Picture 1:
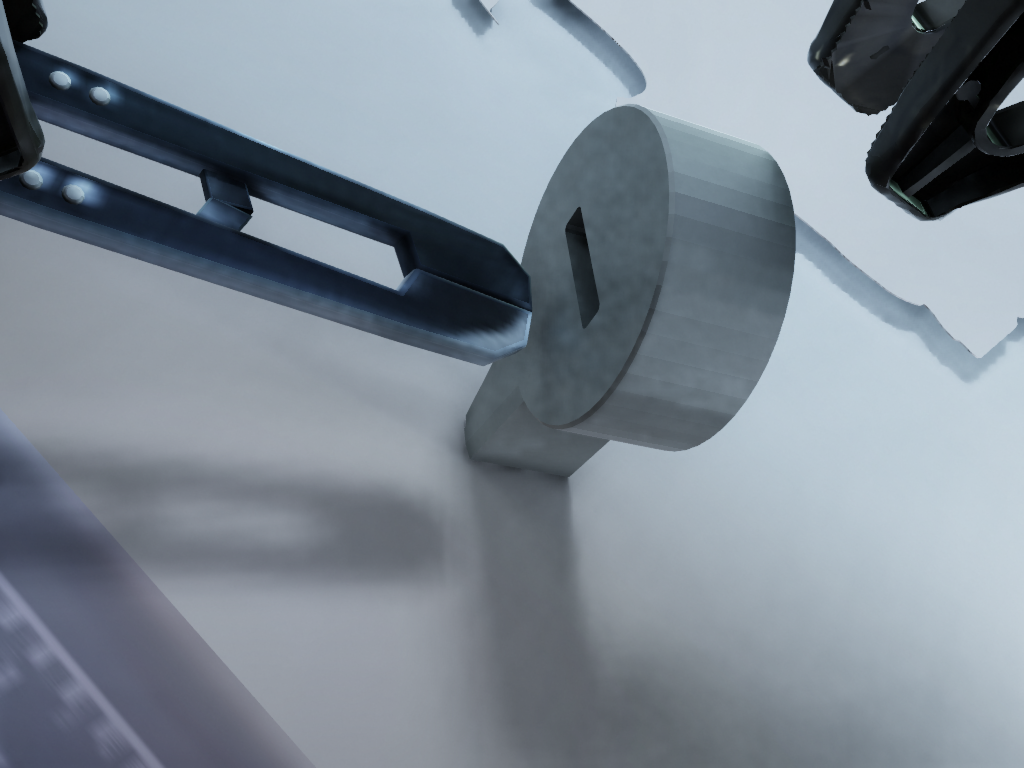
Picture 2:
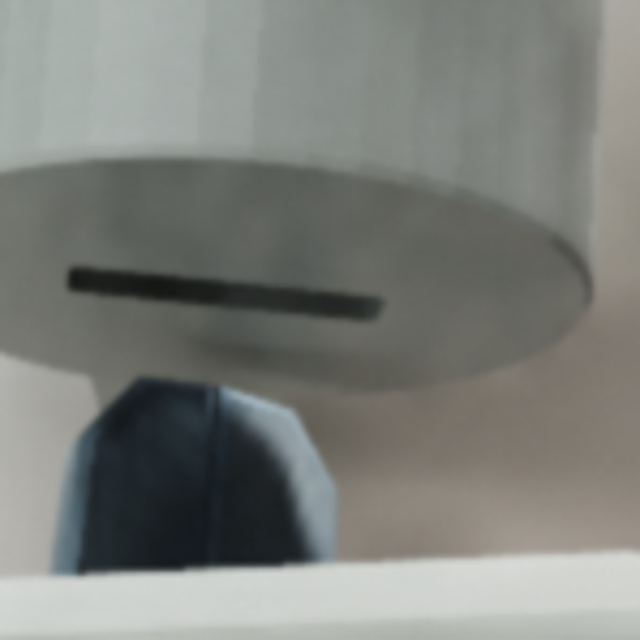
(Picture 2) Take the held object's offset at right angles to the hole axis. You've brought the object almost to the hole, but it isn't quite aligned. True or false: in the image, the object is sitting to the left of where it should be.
True
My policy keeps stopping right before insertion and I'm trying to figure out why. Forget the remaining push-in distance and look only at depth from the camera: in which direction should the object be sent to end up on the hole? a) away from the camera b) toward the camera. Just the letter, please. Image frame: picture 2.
b
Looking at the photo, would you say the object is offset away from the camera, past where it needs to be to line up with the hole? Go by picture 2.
Yes
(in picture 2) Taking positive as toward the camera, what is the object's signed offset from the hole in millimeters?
-12.4 mm
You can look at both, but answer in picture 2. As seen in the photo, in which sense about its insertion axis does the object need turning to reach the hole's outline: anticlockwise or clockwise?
anticlockwise
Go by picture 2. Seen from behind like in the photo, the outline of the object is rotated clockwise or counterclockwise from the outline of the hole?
clockwise
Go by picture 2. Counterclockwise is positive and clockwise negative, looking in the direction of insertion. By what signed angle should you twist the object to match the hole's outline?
+15°
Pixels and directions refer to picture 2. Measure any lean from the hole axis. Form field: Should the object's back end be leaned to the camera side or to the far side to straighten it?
The back end should be leaned 8° to the far side.
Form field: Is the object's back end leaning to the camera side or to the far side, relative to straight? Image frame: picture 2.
The back end leans 8° to the camera side.
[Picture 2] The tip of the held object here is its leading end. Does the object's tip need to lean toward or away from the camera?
It needs to lean toward the camera.
